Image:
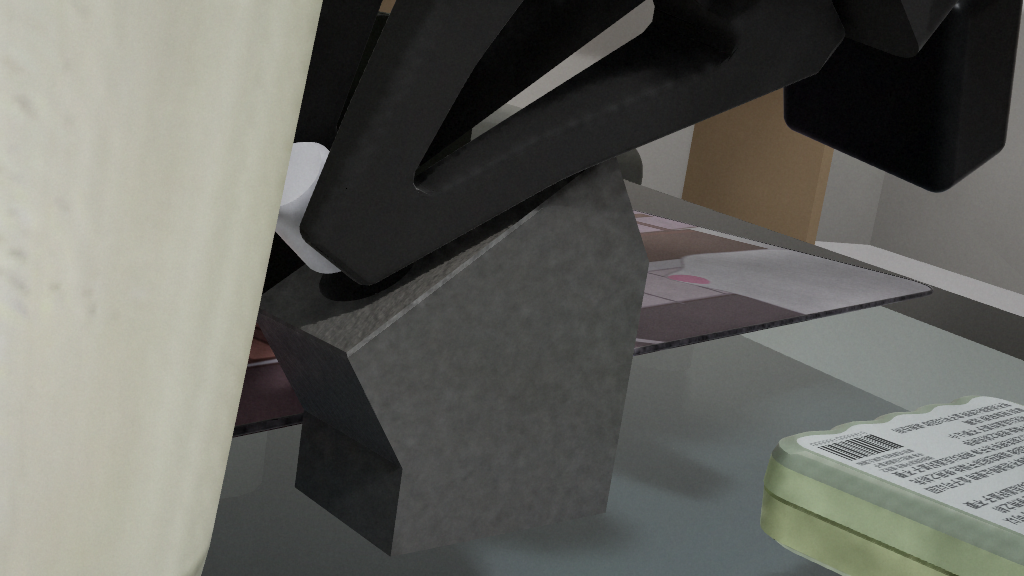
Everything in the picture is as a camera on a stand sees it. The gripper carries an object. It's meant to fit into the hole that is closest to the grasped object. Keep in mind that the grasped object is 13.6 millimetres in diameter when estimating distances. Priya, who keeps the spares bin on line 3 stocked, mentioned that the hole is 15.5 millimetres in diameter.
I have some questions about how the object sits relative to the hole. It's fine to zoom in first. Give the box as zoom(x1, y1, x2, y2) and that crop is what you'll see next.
zoom(190, 80, 510, 400)
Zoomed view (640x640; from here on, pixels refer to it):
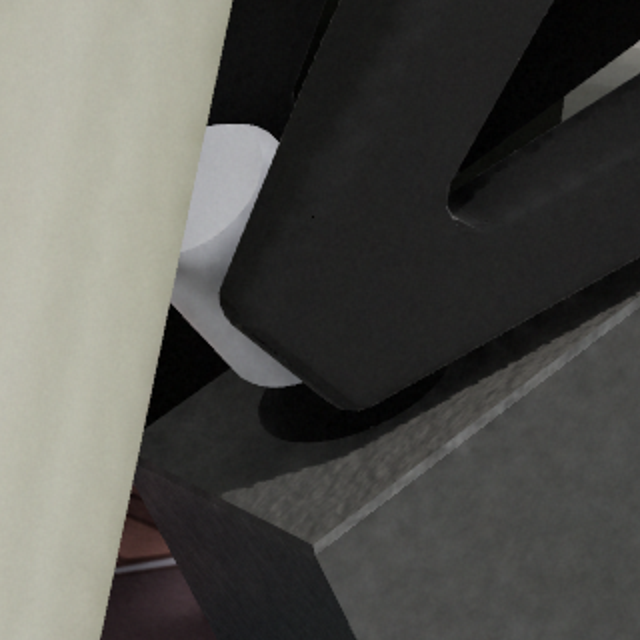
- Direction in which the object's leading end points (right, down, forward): [0.42, 0.53, 0.74]
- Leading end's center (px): (304, 308)
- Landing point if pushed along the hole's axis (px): (345, 395)
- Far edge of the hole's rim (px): (334, 335)
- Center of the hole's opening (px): (355, 379)
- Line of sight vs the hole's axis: 62 deg
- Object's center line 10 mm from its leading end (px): (228, 226)
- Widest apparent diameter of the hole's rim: 207 px
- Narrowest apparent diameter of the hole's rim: 99 px
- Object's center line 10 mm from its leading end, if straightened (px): (249, 190)
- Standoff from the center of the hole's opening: 7.8 mm
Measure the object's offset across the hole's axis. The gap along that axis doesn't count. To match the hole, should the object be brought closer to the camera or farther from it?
Farther
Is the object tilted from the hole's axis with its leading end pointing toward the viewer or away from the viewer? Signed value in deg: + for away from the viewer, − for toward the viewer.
16
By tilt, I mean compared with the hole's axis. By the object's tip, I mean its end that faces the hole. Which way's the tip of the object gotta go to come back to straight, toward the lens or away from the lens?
Toward
